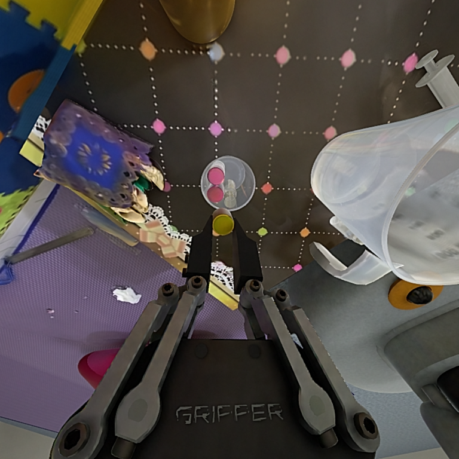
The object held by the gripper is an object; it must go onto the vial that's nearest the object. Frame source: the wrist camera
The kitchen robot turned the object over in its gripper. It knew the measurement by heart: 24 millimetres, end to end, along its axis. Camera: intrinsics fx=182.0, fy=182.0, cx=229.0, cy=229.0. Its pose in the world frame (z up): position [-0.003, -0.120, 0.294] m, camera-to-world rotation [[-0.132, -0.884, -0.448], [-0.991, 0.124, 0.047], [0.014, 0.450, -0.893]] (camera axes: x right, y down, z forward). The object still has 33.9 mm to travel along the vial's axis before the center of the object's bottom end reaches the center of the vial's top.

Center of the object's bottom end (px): (221, 217)
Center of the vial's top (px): (230, 202)
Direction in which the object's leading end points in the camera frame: [-0.09, -0.31, 0.95]
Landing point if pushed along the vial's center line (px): (222, 204)
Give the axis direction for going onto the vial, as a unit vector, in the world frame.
[0.00, 0.00, -1.00]
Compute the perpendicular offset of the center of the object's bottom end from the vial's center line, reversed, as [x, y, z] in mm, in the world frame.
[1.7, -8.1, 0.0]
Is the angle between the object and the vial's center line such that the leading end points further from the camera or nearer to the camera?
Further
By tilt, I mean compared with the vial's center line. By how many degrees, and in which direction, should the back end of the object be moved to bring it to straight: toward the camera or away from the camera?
9°, away from the camera
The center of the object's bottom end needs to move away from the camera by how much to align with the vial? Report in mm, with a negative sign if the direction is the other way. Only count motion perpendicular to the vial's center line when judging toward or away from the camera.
-2.8
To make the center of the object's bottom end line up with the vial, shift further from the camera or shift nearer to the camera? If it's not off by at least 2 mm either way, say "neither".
Nearer
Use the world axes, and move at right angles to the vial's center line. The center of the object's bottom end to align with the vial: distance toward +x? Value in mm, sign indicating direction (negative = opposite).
1.7
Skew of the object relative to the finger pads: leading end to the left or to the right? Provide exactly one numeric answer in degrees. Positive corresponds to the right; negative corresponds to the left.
0
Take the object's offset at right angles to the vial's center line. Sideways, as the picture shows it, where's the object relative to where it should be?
Too far left
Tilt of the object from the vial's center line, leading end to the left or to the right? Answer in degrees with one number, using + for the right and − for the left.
-4
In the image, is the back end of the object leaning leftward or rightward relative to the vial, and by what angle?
Rightward, 4°
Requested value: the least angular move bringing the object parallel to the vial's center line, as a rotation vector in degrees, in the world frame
[-5, -8, 0]
